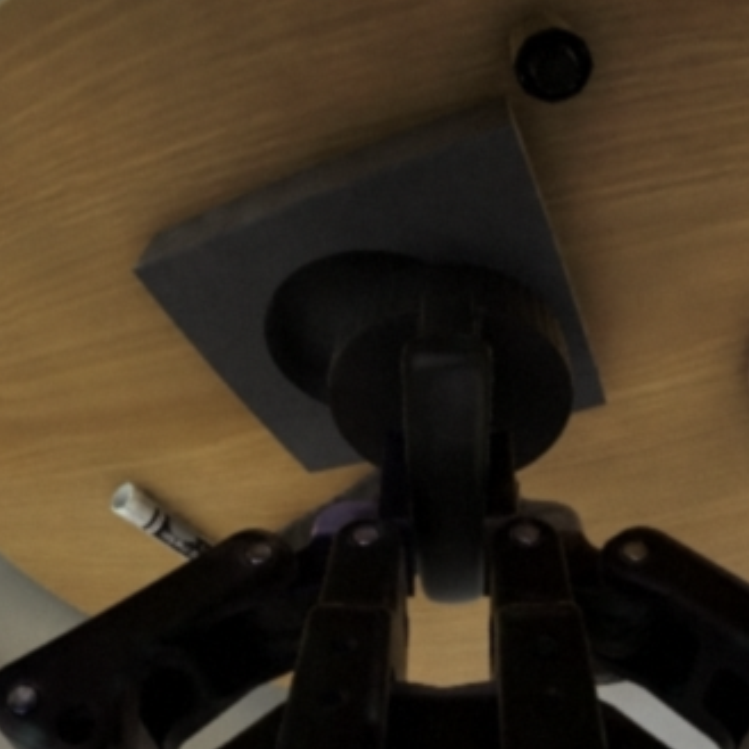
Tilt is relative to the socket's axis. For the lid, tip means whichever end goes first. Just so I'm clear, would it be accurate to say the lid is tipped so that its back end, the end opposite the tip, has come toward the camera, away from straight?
Yes
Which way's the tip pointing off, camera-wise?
Away from the camera.
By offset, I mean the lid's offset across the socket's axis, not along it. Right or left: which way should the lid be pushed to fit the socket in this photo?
It should be pushed to the left.
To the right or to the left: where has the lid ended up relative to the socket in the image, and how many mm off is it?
To the right, 22.4 mm
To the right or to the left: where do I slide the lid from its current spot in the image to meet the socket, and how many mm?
To the left, 22.4 mm
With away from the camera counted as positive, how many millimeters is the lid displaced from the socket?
-2.9 mm
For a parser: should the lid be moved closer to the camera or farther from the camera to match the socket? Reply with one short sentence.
It should be moved farther from the camera.
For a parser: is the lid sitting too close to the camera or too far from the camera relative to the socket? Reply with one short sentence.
It is too close to the camera.
